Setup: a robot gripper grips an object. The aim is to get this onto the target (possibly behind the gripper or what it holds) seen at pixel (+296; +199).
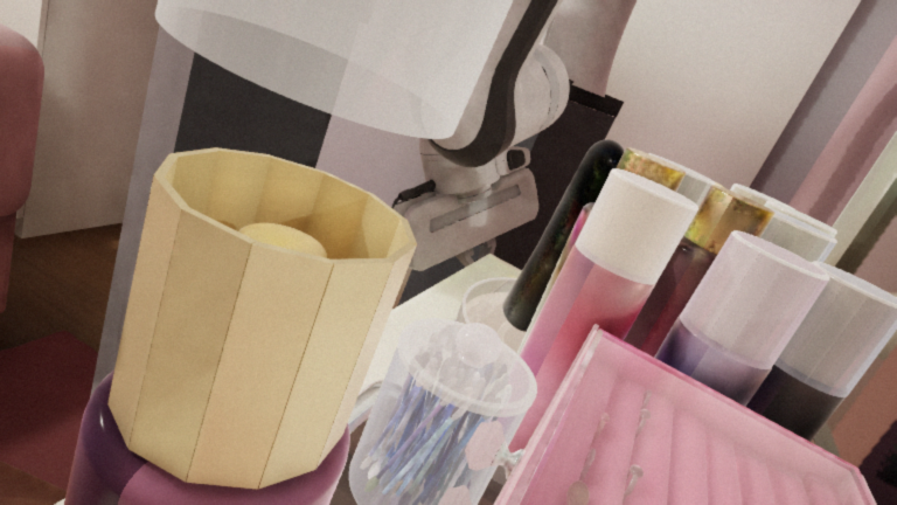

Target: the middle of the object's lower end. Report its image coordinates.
[318, 72]
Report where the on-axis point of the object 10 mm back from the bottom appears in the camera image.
[338, 12]
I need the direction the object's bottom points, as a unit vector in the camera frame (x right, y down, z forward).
[-0.41, 0.84, 0.36]
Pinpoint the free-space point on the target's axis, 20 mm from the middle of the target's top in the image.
[330, 84]
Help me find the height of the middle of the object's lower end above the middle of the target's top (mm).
20 mm
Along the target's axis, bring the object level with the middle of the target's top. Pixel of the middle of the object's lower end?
[285, 184]
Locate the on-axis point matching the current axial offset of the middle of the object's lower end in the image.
[331, 83]
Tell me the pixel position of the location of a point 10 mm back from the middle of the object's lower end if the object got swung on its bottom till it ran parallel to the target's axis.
[336, 11]
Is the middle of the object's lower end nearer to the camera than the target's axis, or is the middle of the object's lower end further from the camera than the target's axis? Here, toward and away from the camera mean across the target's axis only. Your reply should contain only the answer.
Further
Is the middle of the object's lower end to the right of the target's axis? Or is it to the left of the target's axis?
Left
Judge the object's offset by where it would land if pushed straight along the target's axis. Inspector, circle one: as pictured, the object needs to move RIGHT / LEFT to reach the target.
Right
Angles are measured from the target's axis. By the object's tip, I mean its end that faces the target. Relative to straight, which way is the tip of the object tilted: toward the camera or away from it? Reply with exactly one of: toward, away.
away
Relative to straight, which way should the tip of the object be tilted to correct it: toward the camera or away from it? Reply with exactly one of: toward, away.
toward
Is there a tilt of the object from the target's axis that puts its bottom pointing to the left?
Yes
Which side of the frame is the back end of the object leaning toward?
Right
